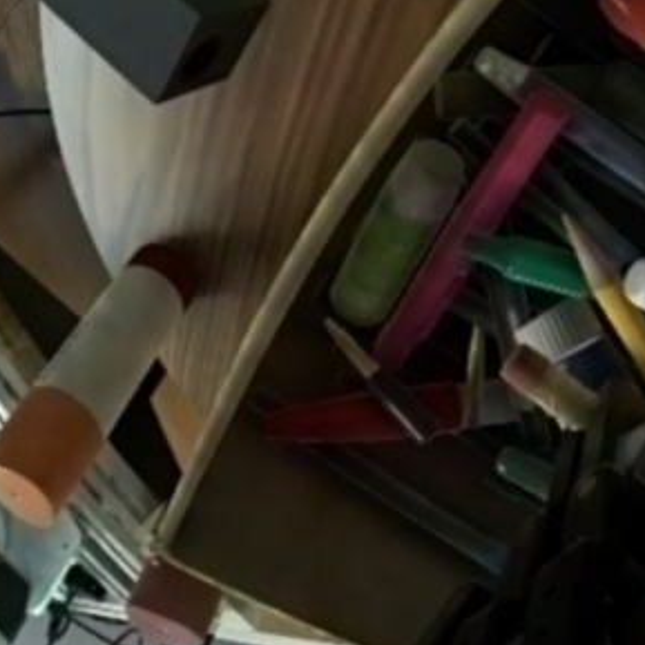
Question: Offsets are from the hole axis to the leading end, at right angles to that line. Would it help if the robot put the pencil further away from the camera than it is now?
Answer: No

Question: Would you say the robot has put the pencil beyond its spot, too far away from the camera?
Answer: Yes

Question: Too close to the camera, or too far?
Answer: Too far.

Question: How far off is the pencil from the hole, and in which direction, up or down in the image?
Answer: 7 mm down

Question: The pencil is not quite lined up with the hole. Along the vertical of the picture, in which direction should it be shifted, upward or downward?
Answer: Upward

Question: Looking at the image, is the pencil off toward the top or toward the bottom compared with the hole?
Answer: It's off toward the bottom of the image.
